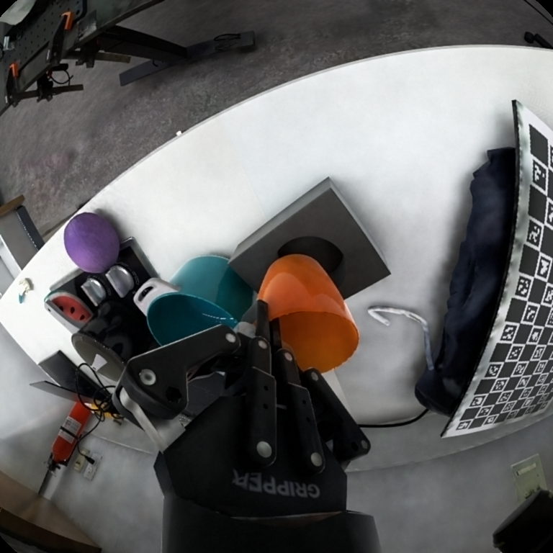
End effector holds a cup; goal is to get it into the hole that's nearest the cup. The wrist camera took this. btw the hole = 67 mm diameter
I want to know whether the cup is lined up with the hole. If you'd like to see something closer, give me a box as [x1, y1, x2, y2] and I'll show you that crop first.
[190, 210, 390, 410]
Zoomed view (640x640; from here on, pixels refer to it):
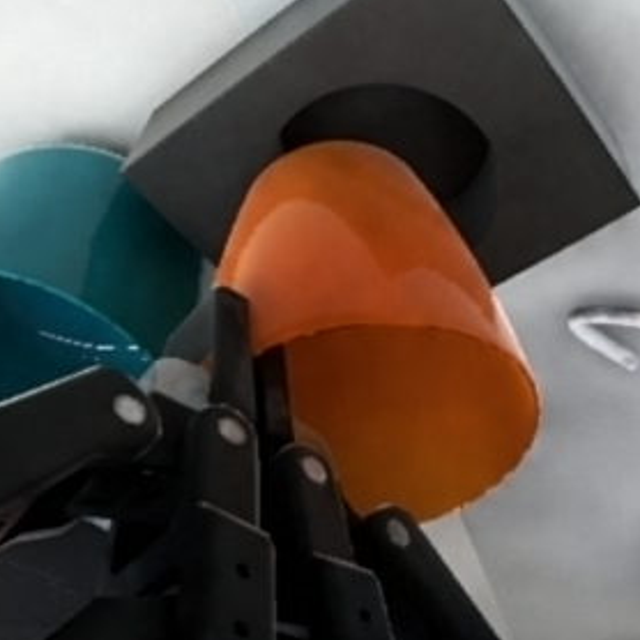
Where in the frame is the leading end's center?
(334, 215)
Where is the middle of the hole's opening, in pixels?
(381, 191)
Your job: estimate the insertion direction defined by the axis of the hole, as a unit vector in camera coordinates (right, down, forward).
[0.14, -0.57, 0.81]
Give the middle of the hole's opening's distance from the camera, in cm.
23.4 cm
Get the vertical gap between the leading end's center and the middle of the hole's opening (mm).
4.5
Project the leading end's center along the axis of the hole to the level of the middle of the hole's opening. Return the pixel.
(335, 206)
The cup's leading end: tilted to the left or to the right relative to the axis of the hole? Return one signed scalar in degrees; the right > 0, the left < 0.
-10.0
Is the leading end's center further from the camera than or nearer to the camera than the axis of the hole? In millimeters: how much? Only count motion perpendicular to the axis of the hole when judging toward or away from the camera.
6.7 mm further
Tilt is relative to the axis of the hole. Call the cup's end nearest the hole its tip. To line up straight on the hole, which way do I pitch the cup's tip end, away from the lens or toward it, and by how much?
Away from the lens, 3.4°
